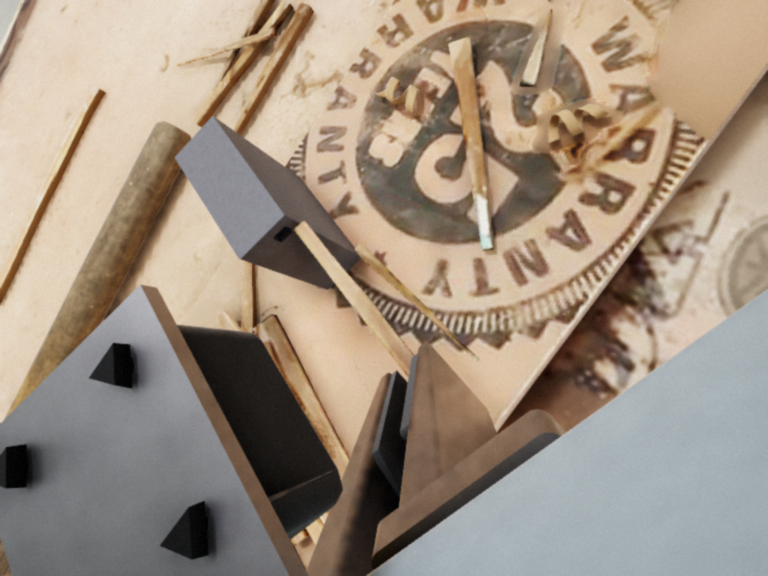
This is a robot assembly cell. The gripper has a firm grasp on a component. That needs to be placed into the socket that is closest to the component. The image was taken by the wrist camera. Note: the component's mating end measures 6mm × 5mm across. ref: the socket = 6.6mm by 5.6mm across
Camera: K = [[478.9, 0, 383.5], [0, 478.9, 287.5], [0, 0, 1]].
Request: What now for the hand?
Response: Swing the component's back end 2 degrees left and 12 degrees towards the camera, pivoting on its leading end. Roll it 8 degrees counterclockwise, as seen from its back end. Move the component 6.6 mm left and 1.2 mm away from the camera. Then slide it straight in.
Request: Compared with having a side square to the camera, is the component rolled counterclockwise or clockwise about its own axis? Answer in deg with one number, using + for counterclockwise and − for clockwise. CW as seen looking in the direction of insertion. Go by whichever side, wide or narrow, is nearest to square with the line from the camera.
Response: 6
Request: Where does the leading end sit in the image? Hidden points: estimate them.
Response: (300, 226)
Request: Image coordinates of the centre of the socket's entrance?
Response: (283, 234)
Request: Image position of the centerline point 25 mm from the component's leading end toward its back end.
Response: (343, 280)
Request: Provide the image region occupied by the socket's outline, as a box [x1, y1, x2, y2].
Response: [273, 226, 292, 242]
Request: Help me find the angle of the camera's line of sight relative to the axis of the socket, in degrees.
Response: 55
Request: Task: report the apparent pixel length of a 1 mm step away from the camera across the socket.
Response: 1.6
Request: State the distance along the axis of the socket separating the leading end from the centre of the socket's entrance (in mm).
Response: 2.3
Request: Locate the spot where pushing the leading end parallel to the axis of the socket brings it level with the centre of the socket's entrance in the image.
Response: (297, 222)
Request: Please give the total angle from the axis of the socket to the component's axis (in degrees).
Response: 12
